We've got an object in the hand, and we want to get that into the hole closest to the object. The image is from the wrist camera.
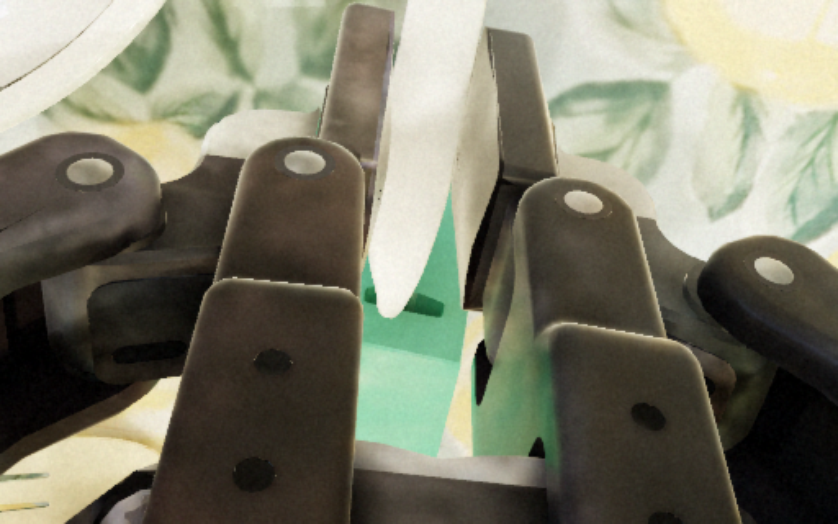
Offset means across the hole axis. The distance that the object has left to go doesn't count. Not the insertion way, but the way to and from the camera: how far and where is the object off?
7.6 mm too close to the camera
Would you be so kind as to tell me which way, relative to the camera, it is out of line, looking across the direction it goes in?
Toward the camera
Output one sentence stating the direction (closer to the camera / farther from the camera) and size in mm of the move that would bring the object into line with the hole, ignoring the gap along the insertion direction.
Move it 7.6 mm farther from the camera.
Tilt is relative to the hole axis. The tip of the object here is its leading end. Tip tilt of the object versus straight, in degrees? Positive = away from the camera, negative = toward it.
-7°
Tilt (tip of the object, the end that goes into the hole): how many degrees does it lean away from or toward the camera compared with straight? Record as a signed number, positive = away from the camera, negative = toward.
-7°
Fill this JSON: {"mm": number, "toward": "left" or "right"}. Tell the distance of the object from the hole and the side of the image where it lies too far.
{"mm": 2.2, "toward": "left"}
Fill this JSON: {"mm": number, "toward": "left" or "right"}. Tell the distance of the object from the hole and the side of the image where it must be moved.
{"mm": 2.2, "toward": "right"}
